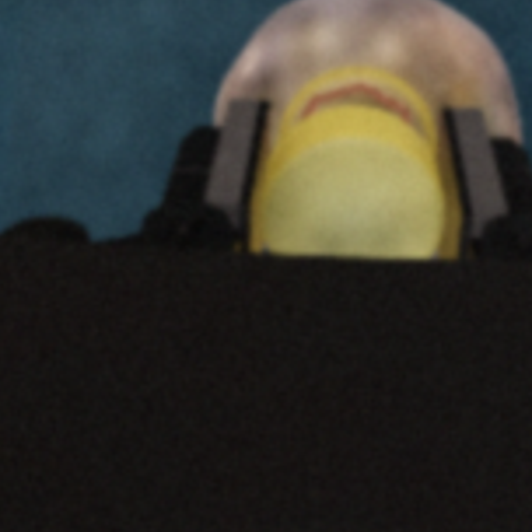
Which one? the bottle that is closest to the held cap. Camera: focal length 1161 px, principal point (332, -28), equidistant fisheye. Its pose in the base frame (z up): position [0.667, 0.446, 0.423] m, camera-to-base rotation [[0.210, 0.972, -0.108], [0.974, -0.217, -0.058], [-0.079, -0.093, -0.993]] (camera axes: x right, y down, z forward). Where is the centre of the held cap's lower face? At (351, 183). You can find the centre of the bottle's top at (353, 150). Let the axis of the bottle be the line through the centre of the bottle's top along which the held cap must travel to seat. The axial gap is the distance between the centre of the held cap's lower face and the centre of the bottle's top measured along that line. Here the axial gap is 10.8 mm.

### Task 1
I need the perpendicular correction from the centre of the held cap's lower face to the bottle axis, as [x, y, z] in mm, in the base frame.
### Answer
[-4.9, 0.7, 0.0]

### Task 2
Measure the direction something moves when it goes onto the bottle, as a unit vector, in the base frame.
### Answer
[0.00, 0.00, -1.00]

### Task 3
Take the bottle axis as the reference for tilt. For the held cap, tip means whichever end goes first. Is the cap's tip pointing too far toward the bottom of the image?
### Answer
No

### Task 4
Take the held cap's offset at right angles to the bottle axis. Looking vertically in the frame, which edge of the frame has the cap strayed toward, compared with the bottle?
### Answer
The bottom edge

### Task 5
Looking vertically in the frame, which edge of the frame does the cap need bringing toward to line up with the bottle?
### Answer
The top edge

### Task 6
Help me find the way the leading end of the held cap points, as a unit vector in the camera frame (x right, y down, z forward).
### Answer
[0.00, -0.26, 0.96]

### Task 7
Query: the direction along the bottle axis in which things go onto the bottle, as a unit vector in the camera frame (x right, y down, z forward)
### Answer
[0.08, 0.09, 0.99]

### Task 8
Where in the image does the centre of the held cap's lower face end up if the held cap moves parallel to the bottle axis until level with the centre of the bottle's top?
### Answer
(355, 177)
